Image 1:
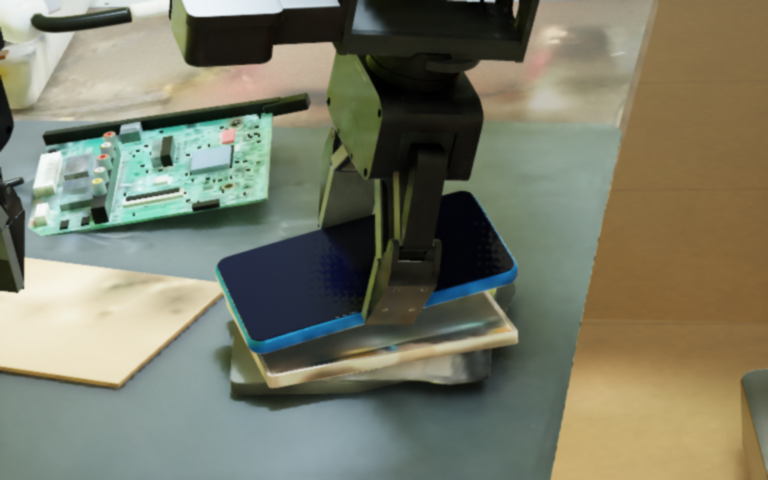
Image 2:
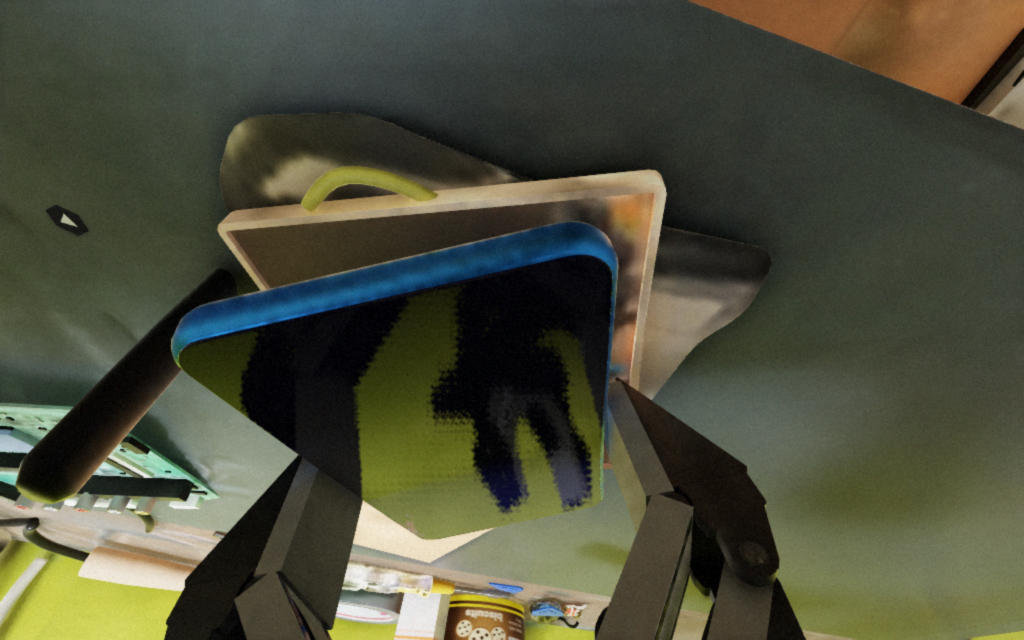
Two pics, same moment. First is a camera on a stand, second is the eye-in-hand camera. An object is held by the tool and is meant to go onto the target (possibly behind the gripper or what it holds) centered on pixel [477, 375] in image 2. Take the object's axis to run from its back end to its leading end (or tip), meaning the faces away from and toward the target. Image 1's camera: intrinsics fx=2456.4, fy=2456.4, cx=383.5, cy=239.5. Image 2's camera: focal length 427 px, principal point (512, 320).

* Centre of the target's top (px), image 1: (367, 313)
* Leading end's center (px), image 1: (365, 276)
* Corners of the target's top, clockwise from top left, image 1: (229, 295), (455, 255), (514, 332), (271, 378)
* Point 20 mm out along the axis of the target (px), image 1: (364, 279)
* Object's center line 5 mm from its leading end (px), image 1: (364, 269)
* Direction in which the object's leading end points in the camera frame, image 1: [0.12, 0.79, 0.60]
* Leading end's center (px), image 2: (471, 433)
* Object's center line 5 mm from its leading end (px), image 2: (473, 449)
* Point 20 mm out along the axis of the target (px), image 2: (468, 427)
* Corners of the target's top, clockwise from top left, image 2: (225, 227), (654, 188), (628, 464), (394, 461)
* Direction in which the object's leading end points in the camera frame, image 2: [-0.15, -0.76, 0.64]
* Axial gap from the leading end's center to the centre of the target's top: 22 mm
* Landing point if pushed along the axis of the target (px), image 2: (481, 374)
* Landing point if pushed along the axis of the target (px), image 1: (368, 315)

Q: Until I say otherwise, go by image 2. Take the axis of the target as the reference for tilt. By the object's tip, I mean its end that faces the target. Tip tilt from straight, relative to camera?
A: 2.3° toward the camera.

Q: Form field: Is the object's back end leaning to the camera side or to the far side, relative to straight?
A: The back end leans 2.3° to the far side.

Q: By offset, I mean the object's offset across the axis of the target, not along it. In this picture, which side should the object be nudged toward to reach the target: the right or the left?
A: It should be nudged toward the left.

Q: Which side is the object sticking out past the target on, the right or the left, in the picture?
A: right

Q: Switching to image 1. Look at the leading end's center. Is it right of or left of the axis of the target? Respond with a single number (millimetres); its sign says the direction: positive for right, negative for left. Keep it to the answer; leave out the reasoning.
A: 0
